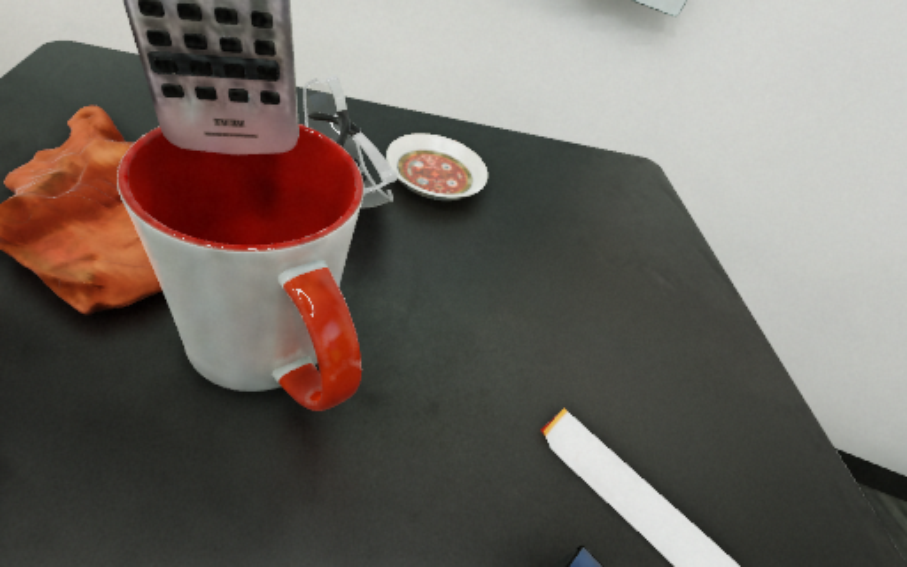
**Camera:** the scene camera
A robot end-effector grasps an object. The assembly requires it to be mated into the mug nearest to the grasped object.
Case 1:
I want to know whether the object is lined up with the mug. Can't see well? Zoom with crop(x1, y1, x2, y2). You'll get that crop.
crop(0, 0, 510, 510)
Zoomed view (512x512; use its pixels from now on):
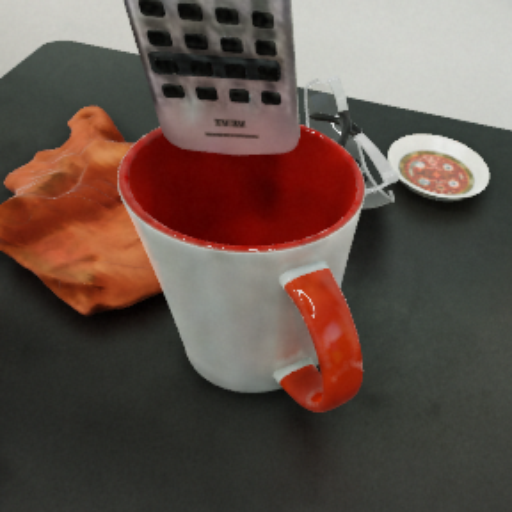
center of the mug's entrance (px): (251, 172)
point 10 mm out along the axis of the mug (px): (250, 150)
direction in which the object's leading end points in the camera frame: [-0.17, 0.66, 0.73]
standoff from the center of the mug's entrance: 0.56 cm
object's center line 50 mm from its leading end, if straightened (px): (228, 13)
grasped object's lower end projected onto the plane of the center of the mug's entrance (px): (239, 158)

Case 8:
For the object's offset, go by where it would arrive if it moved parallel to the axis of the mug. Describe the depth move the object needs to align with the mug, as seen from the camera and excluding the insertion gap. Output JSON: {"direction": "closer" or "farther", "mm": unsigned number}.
{"direction": "closer", "mm": 8.6}

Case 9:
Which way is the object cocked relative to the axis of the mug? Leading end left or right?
right
